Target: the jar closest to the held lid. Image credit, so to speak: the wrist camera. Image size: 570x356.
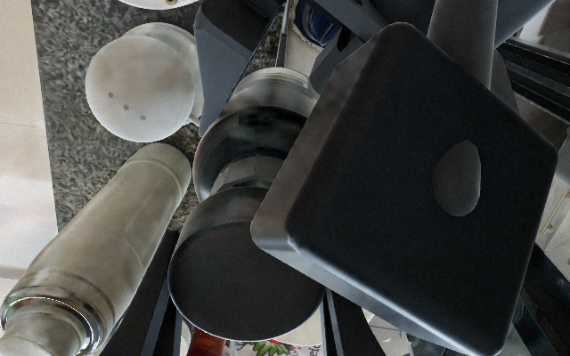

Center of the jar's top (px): x=260, y=227
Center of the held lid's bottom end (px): x=251, y=245
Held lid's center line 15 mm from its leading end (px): x=249, y=276
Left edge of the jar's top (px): x=202, y=218
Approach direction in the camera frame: [0.03, -0.47, 0.88]
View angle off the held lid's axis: 37°
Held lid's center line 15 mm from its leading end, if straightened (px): x=246, y=276
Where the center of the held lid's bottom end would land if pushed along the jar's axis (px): x=253, y=230

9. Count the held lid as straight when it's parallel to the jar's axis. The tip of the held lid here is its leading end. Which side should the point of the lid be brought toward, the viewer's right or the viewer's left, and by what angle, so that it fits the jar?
The viewer's right, 3°

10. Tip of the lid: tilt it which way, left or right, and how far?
3° to the right

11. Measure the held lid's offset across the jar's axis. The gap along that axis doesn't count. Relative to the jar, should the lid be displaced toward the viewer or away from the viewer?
Toward the viewer

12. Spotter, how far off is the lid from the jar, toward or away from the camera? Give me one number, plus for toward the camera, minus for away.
-1.8 mm

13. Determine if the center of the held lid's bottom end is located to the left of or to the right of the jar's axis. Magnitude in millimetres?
Left, 2.0 mm

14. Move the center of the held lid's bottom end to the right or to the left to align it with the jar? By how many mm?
Right, 2.0 mm
